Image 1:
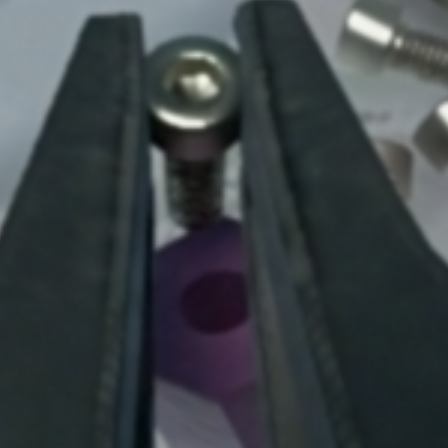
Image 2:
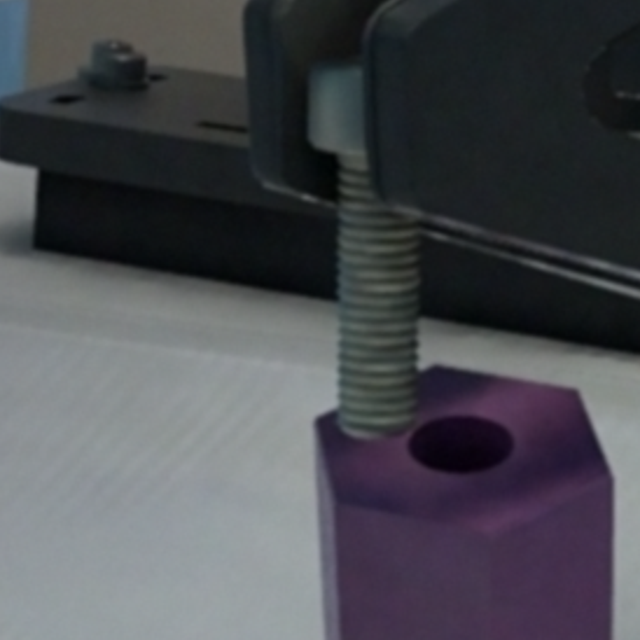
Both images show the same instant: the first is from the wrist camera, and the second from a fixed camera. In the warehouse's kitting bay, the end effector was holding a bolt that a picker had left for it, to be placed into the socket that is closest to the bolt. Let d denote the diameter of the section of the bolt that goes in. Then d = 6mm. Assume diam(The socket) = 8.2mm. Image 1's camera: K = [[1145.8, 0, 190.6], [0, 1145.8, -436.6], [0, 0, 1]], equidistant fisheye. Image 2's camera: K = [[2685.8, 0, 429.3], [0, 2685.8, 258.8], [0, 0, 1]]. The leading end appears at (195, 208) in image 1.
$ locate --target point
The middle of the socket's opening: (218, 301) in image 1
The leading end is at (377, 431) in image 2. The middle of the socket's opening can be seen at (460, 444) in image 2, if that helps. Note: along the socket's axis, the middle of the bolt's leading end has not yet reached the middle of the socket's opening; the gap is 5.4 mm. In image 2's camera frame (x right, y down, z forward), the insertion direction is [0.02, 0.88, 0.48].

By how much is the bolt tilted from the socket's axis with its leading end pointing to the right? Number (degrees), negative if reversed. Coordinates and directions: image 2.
-2
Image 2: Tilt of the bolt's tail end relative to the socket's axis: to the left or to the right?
right
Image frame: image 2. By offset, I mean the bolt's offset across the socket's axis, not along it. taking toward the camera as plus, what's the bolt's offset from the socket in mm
+6.4 mm
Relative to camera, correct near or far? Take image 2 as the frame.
Far
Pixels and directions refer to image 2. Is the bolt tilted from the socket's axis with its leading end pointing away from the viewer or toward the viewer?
toward
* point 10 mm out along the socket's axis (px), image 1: (194, 248)
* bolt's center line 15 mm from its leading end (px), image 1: (194, 143)
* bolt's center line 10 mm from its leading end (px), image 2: (378, 296)
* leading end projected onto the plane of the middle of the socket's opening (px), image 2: (380, 493)
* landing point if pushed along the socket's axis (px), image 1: (207, 237)
